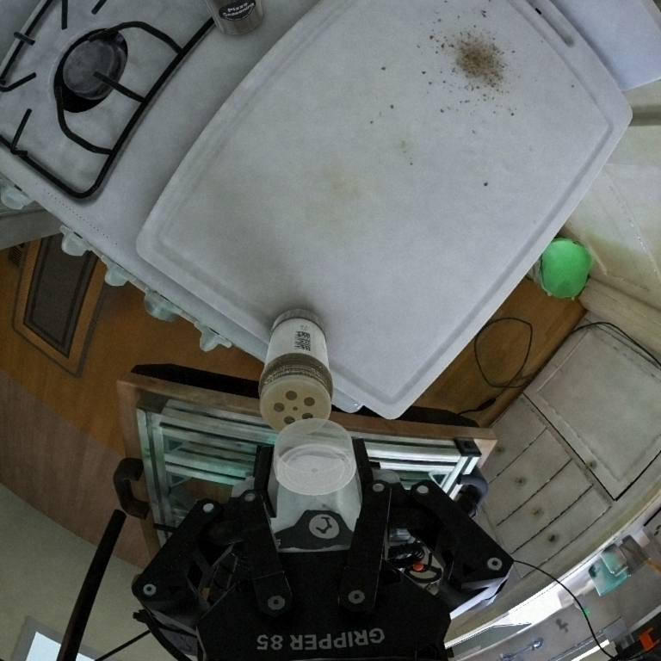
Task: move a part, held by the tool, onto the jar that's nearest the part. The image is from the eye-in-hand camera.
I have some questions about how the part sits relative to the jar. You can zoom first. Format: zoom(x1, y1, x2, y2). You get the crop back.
zoom(250, 380, 420, 550)
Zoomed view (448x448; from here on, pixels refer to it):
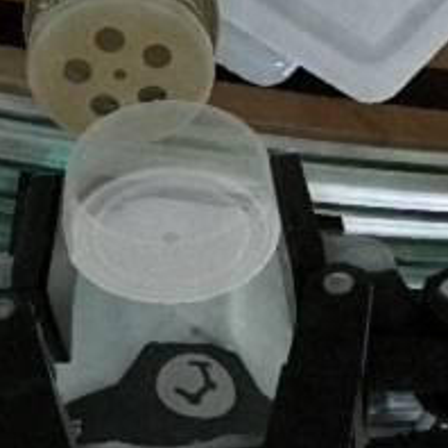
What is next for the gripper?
Tilt the part's rear end 3° towards the camera, pivoting on its leading end. Shift the part 9.6 mm left and 21.7 mm towards the camera. Then slide it straight on.
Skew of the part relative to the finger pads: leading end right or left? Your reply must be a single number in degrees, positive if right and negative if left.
0
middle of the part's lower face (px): [168, 177]
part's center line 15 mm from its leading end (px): [170, 229]
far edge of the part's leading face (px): [169, 244]
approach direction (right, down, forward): [-0.08, -0.38, 0.92]
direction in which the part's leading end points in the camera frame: [-0.07, -0.42, 0.90]
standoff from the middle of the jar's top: 8.0 mm
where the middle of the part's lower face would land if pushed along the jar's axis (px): [167, 153]
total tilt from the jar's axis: 3°
